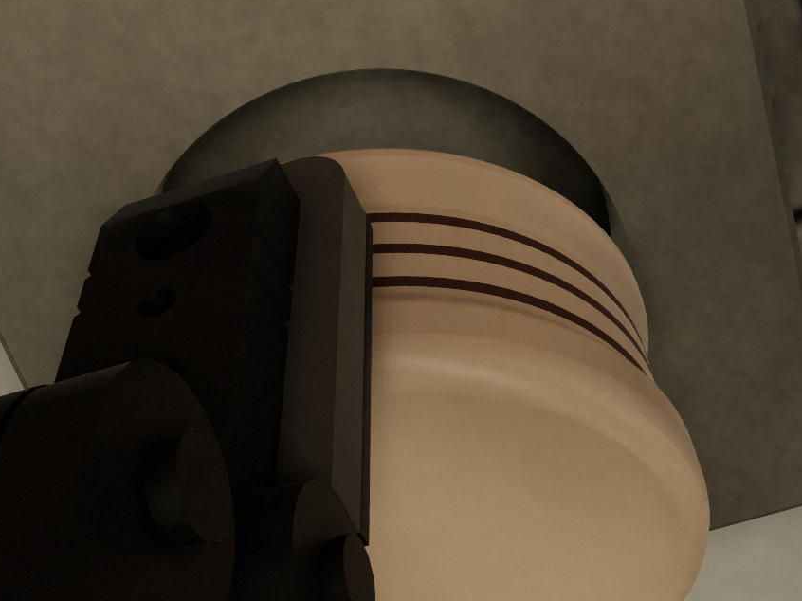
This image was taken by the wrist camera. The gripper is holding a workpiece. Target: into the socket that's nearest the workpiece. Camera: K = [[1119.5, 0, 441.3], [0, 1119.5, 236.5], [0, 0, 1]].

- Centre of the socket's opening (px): (383, 319)
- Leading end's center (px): (376, 368)
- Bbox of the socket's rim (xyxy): [126, 68, 636, 531]
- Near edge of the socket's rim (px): (389, 68)
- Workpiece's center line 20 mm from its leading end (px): (386, 505)
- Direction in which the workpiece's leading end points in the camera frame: [-0.10, -0.63, 0.77]
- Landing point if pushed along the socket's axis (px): (378, 321)
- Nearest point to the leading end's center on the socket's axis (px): (382, 366)

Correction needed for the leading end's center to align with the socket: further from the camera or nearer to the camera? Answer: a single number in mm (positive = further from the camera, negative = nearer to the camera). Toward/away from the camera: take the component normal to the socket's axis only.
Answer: -0.3

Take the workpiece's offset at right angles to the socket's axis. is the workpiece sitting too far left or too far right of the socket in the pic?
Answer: too far left

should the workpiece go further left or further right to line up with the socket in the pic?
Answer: further right

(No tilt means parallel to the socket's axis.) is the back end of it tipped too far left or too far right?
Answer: right

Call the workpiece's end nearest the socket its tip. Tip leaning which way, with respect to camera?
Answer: Toward the camera.

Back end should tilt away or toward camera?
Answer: toward
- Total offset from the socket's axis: 0.7 mm
